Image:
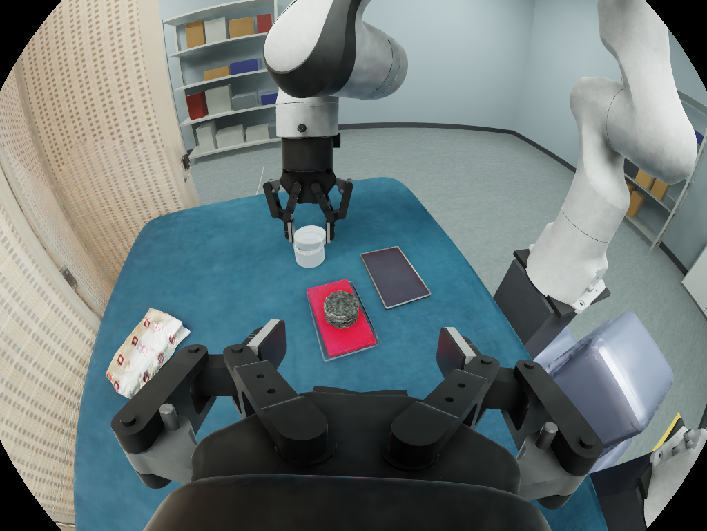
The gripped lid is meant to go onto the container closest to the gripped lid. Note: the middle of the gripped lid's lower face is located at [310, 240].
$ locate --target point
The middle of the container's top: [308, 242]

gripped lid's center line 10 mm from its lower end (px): [310, 235]
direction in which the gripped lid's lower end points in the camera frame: [-0.03, 0.75, 0.66]
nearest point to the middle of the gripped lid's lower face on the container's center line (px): [308, 240]
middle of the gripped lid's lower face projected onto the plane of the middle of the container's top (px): [310, 242]
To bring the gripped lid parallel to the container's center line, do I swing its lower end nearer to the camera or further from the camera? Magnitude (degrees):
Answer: further, 2.5°
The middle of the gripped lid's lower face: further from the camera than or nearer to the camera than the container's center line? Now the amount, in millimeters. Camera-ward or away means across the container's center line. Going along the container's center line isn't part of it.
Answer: Can't tell exactly from this view: somewhere between 4 mm nearer and 7 mm further. I'd look again from closer, or from another side.
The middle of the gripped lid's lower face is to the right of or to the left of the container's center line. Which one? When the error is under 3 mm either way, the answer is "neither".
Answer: right
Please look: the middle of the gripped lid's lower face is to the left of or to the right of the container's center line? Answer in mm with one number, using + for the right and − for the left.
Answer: 4
